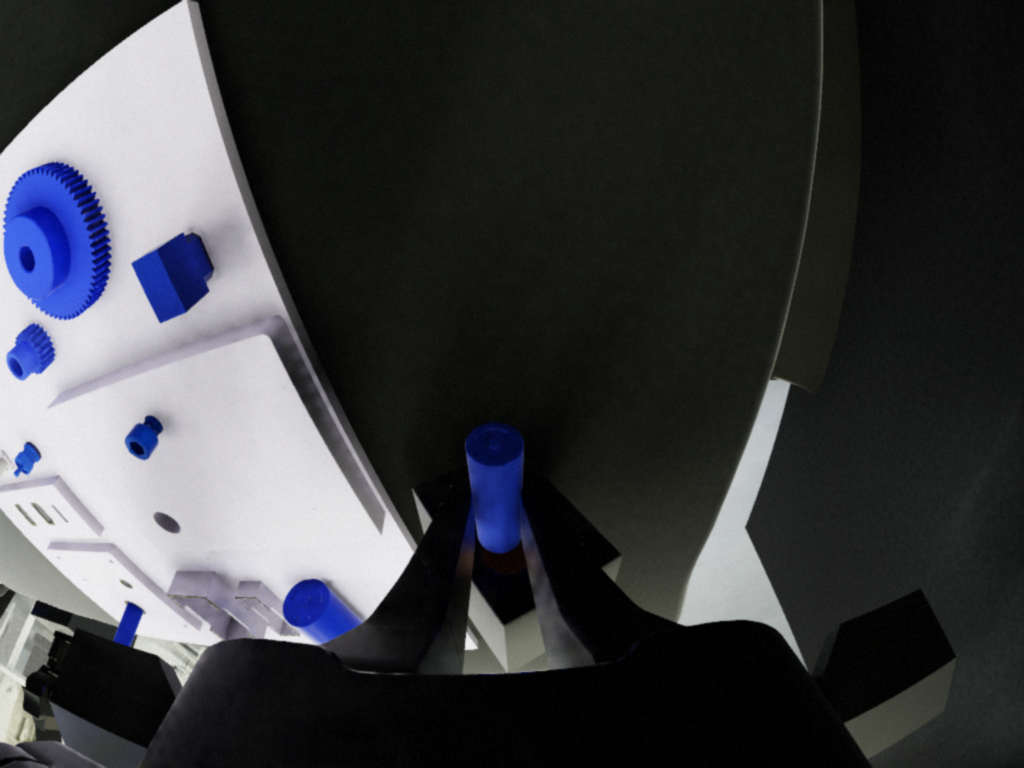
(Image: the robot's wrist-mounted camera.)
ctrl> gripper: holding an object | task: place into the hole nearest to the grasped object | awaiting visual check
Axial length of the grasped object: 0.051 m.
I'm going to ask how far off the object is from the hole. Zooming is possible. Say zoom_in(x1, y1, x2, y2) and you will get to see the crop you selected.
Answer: zoom_in(360, 360, 610, 610)
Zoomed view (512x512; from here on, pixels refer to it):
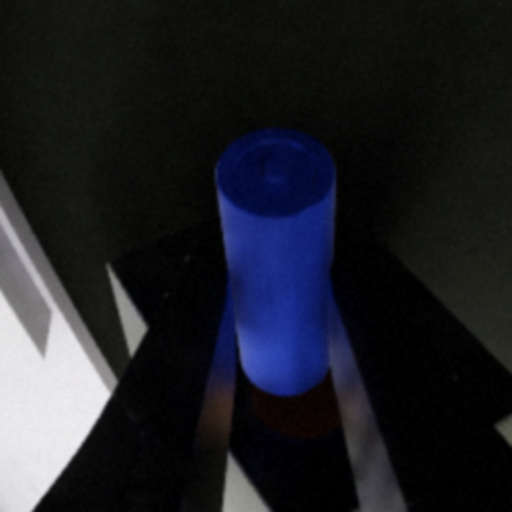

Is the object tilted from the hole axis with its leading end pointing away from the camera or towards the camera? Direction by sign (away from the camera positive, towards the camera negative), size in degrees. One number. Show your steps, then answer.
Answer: If it were straight, the object would be seen about 36° from end-on
It's seen about 27° from end-on
Its rear end leans 36 - 27 = 9° towards the camera, so its leading end points away from the camera
Answer: 9

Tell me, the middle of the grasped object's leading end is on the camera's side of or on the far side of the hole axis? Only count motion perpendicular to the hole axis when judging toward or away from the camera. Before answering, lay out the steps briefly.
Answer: Leading end at [285, 360], hole at [304, 395]
Gap along the axis ≈ 2.0 mm
Pushed straight in, it lands at [286, 367]
Its miss has a component of 28.8 px away from the camera
Scale that way ≈ 4.94 px/mm
Offset = 28.8 / 4.94 = 5.8 mm
Answer: far side

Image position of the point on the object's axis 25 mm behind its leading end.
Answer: [282, 280]

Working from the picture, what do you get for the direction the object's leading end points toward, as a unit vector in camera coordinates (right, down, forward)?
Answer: [0.00, 0.72, 0.69]

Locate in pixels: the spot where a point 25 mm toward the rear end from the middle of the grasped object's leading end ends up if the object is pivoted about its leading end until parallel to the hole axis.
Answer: [278, 260]

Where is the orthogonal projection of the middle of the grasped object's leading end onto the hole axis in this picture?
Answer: [304, 388]
